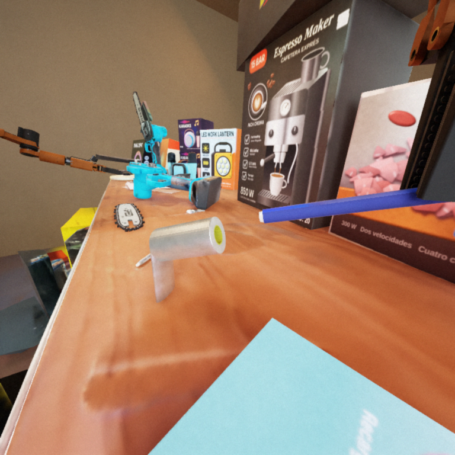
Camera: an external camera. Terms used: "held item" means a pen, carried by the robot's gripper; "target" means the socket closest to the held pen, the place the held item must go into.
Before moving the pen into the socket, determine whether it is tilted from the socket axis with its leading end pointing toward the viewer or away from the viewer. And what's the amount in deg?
0 degrees

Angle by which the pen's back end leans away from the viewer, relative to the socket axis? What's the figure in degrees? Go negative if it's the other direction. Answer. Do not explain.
0

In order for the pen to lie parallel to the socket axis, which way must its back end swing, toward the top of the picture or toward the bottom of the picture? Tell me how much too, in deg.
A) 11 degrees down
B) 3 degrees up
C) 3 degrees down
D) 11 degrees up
B

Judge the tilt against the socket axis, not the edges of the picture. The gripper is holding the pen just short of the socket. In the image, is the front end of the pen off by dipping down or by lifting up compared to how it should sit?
up

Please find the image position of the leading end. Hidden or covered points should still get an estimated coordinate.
x=259, y=217

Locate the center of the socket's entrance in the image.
x=218, y=234

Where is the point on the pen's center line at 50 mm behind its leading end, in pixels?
x=344, y=206

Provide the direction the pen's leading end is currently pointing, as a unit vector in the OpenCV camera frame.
[-0.93, 0.11, 0.34]

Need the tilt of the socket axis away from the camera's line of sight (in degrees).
67 degrees

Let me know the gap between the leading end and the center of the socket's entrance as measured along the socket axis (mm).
33.2 mm

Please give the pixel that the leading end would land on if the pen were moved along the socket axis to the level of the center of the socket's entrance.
x=215, y=225
